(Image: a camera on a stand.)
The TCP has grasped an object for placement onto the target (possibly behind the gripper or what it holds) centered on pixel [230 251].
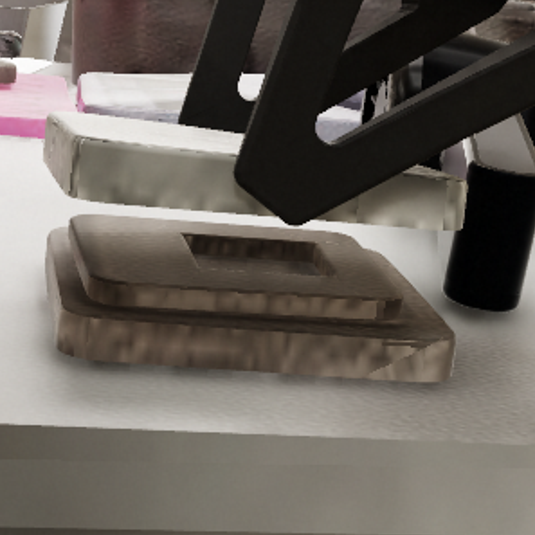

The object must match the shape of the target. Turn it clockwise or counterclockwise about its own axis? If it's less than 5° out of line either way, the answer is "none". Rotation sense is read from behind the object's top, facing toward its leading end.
none
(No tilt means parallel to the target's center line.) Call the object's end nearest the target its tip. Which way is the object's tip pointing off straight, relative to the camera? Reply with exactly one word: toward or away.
toward
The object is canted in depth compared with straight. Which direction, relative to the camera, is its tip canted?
Toward the camera
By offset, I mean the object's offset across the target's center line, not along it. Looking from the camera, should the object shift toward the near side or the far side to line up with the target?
Far side
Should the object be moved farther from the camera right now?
Yes
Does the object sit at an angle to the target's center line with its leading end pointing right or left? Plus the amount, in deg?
right, 1°
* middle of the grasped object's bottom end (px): [252, 192]
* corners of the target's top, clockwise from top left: [71, 208], [350, 230], [413, 300], [75, 277]
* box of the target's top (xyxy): [71, 208, 413, 300]
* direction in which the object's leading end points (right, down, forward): [-0.11, 0.99, 0.10]
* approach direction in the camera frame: [-0.14, 0.98, 0.17]
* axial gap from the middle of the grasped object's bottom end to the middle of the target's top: 18 mm
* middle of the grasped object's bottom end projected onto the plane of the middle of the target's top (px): [242, 280]
